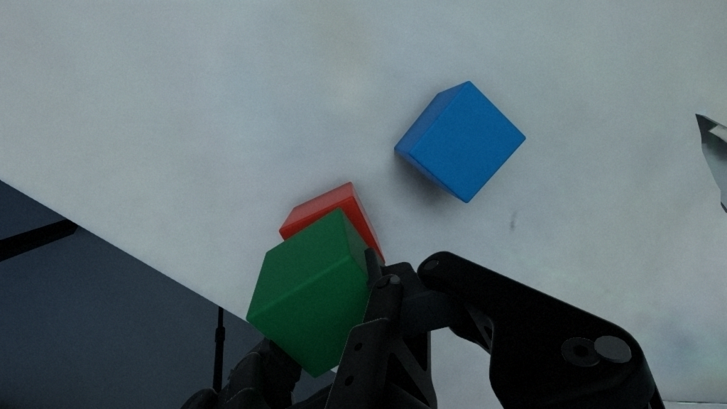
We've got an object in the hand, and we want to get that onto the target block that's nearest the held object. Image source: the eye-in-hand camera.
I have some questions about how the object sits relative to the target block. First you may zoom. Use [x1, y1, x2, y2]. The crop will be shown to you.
[190, 169, 430, 409]
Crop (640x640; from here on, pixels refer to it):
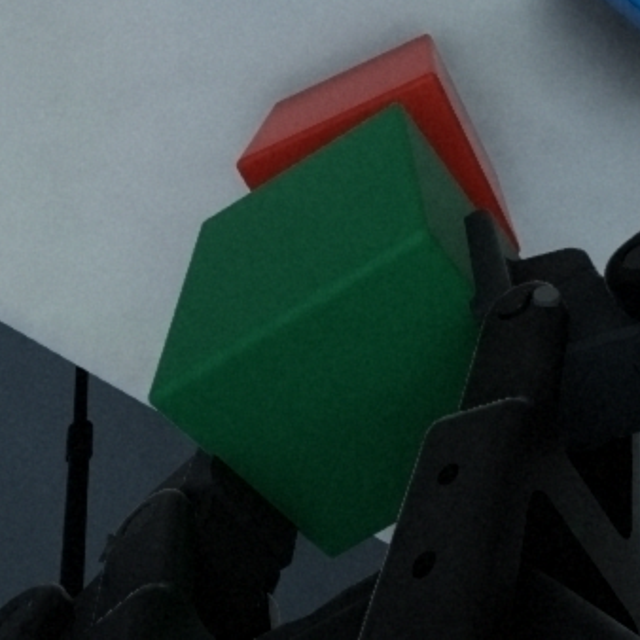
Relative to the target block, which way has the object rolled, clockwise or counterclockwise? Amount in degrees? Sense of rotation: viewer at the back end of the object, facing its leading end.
7 degrees counterclockwise
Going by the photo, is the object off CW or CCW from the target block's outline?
It's off 7° CCW.
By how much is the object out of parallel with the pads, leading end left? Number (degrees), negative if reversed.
0
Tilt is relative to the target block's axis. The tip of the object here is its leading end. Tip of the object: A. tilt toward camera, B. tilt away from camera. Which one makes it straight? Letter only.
B
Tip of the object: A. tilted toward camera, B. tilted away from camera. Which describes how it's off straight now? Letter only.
A
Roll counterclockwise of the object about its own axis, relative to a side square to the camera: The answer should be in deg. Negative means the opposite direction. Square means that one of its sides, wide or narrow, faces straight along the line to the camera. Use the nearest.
31
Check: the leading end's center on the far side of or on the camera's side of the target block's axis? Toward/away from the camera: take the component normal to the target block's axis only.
Far side
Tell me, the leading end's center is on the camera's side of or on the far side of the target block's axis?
Far side
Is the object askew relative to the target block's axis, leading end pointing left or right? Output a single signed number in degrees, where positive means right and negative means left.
-6
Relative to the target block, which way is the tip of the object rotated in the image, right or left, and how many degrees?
Left, 6 degrees
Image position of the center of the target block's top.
(382, 211)
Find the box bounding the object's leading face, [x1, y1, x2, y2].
[199, 97, 509, 361]
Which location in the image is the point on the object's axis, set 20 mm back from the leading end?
(366, 296)
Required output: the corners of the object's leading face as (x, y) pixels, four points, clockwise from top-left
(199, 221), (397, 97), (509, 254), (331, 361)
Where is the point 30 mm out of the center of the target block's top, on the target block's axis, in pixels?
(376, 278)
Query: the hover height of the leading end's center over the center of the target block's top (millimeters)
4.6
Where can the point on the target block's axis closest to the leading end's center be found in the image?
(381, 220)
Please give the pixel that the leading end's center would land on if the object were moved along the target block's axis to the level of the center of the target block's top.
(363, 229)
